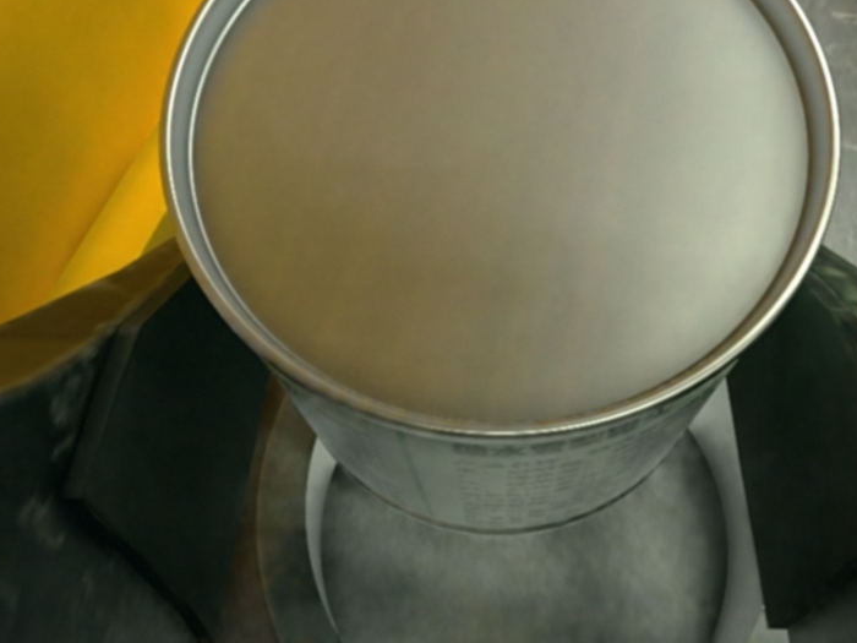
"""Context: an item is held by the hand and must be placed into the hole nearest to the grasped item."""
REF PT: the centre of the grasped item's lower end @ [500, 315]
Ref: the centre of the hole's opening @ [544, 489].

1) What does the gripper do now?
Swing the item's top 3° to the right and 5° away from the viewer, pivoting on its lower end. Shift the item 13.9 mm to the right and 22.1 mm toward the viewer. Then slide it straight in.

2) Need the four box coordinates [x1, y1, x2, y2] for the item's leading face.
[290, 136, 709, 535]

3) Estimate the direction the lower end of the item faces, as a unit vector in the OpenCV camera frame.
[-0.01, 0.47, 0.88]

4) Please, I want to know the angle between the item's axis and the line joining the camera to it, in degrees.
19°

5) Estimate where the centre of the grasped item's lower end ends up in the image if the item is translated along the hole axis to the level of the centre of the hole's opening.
[497, 332]
